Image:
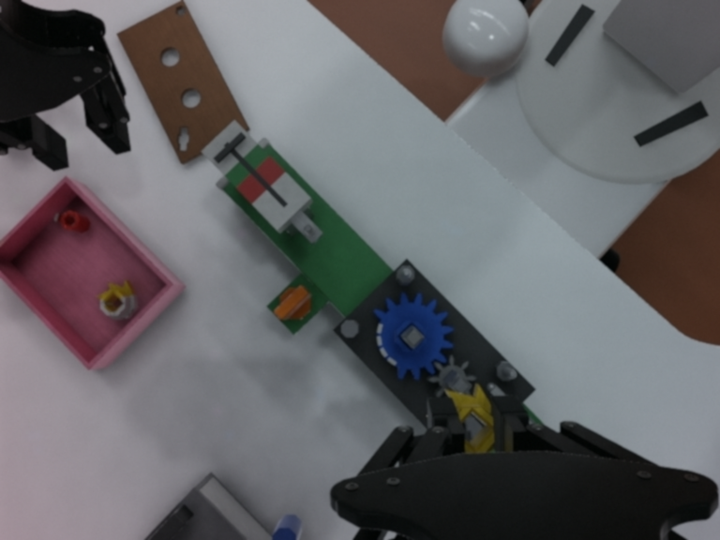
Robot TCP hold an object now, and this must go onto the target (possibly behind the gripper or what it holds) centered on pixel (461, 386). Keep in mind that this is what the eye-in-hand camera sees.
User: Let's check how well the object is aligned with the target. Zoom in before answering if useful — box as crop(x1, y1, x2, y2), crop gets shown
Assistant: crop(380, 360, 520, 500)
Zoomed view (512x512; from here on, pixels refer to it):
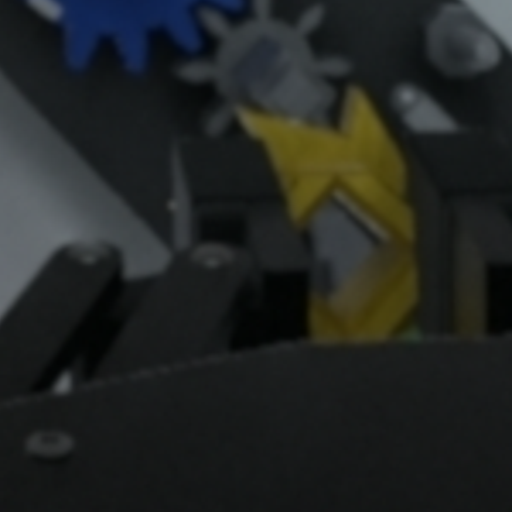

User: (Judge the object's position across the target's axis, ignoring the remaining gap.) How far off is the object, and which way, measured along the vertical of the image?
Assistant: 6.8 mm toward the bottom

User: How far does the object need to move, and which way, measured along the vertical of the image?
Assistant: 6.8 mm toward the top

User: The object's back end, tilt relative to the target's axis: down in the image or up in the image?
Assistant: Up

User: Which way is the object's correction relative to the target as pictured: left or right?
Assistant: Right
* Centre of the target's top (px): (298, 97)
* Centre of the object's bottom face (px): (320, 239)
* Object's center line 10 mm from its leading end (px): (336, 252)
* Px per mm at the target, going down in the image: 7.6

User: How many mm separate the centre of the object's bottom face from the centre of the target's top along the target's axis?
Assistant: Unclear from nearly end-on: about 61 to 91 mm. A side view would help.
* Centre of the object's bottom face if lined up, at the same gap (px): (387, 172)
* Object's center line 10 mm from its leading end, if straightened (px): (336, 258)
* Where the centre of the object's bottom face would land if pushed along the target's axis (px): (246, 149)
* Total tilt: 4°
